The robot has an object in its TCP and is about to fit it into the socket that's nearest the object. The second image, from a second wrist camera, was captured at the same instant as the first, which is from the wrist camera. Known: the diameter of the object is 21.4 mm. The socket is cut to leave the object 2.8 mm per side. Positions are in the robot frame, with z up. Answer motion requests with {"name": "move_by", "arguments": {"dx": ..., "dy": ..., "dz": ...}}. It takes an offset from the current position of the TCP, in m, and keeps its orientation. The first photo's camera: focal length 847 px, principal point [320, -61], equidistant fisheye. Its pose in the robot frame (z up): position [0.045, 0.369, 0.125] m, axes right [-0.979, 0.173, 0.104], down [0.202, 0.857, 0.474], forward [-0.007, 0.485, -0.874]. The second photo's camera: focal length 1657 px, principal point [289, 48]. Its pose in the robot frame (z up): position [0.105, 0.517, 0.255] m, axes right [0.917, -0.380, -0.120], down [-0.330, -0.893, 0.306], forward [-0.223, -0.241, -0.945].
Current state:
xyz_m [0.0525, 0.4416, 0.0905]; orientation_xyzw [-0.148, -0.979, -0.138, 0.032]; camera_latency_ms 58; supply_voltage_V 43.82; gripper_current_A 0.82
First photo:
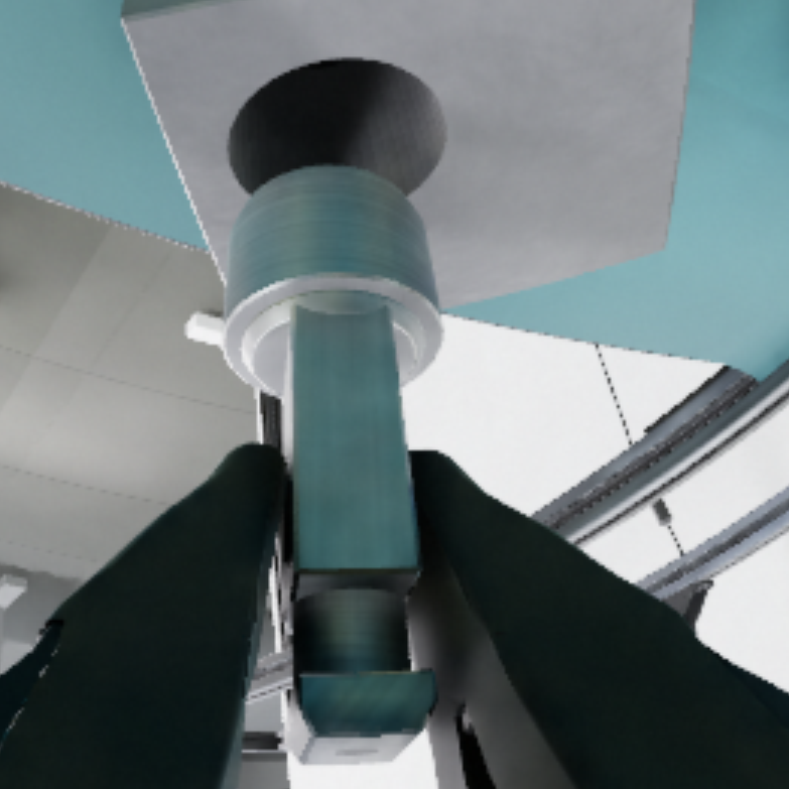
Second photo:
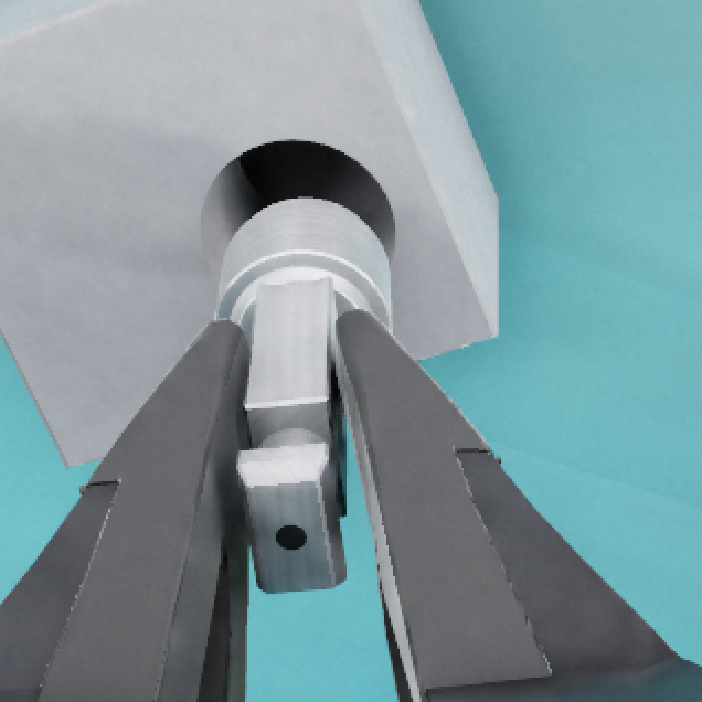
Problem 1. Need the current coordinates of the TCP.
[0.0525, 0.4416, 0.0905]
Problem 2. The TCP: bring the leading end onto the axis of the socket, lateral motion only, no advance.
{"name": "move_by", "arguments": {"dx": -0.0029, "dy": -0.0001, "dz": 0.0000}}
